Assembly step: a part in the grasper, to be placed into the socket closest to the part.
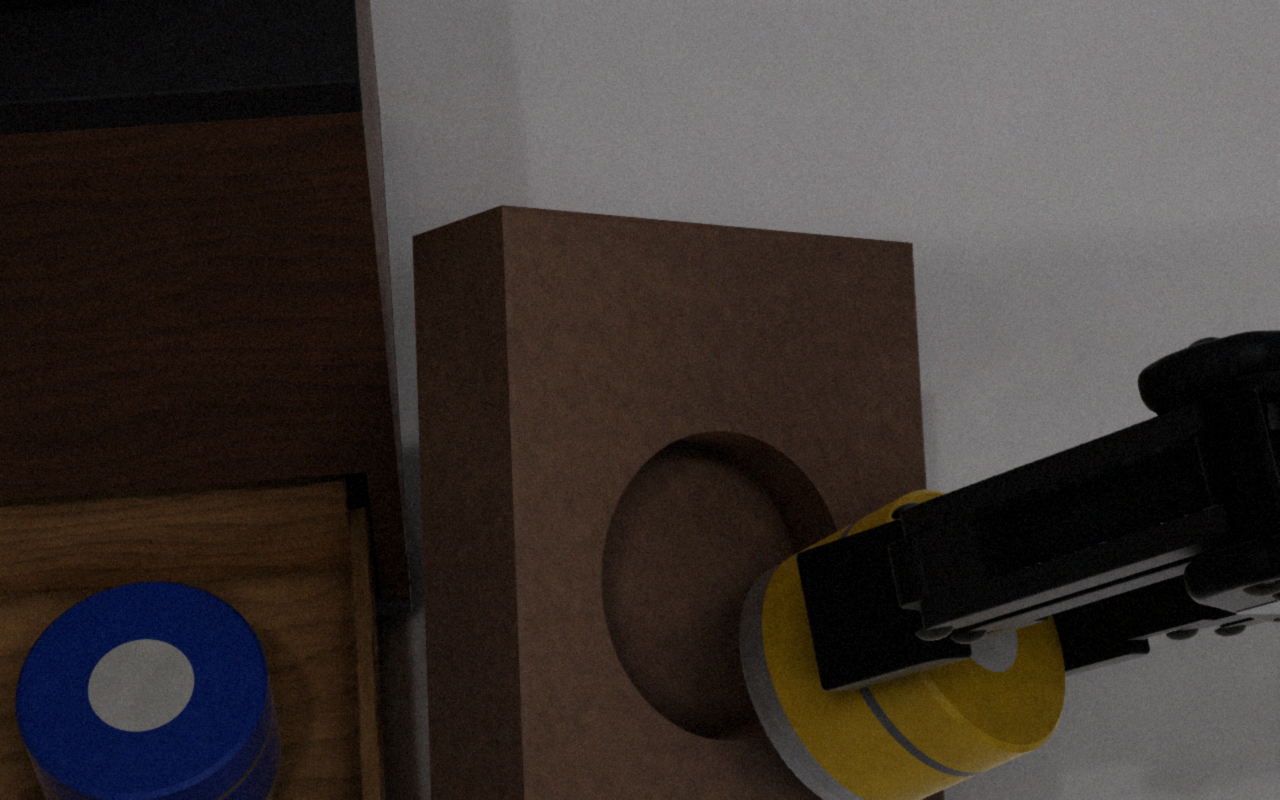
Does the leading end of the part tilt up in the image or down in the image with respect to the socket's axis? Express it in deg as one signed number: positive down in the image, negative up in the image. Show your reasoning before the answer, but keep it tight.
Leading end at [831, 688]
10 mm back along its center line: [884, 662]
If it were straight, that would be at [877, 687]
The difference has a component of 23.7 px up in the image
At about 7.3 px/mm, that's 23.7 / 7.3 = 3.2 mm
Its tail end leans asin(3.2 / 10) = 19° that way, so its leading end points down in the image
Answer: 19
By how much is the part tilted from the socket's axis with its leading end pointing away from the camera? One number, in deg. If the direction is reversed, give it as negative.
-14
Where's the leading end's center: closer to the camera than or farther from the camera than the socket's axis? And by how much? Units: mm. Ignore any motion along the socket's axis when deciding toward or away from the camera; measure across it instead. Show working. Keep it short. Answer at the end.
Leading end at [831, 688], socket at [728, 584]
Gap along the axis ≈ 8.3 mm
Pushed straight in, it lands at [794, 689]
Its miss has a component of 57.8 px farther from the camera
Scale that way ≈ 5.51 px/mm
Offset = 57.8 / 5.51 = 10.5 mm
Answer: farther, 10.5 mm
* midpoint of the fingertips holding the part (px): [934, 619]
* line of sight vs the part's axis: 55 degrees
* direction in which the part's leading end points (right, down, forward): [-0.69, 0.43, 0.58]
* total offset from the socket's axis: 18.7 mm
